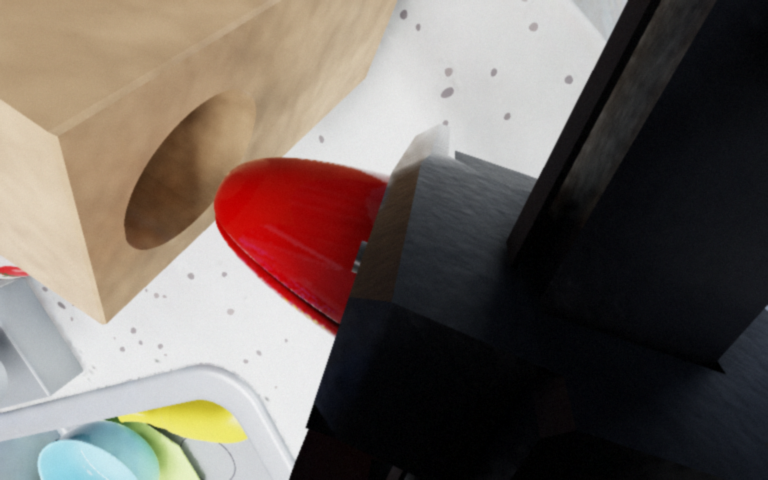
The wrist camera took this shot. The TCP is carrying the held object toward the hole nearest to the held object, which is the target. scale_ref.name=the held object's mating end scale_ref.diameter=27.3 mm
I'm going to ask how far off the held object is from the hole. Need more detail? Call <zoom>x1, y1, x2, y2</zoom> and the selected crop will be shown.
<zoom>30, 0, 420, 390</zoom>
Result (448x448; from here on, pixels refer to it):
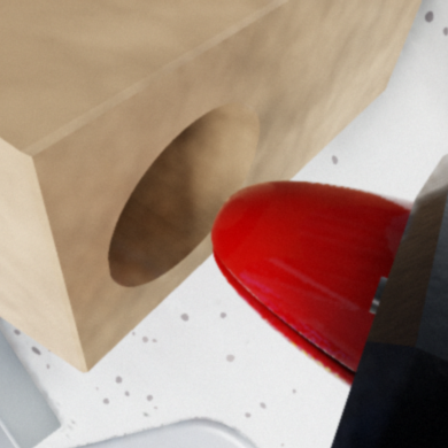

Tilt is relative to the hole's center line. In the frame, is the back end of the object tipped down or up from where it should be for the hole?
up

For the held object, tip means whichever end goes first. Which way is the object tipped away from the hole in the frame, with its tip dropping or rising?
dropping

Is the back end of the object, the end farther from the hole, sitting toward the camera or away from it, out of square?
Toward the camera

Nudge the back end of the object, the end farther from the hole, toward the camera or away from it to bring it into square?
Away from it
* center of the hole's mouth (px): [191, 197]
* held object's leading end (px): [224, 218]
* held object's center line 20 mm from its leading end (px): [351, 277]
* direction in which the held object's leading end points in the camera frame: [-0.90, -0.42, 0.10]
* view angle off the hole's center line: 68.6°
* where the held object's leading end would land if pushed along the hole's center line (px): [191, 196]
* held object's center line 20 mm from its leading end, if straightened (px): [341, 298]
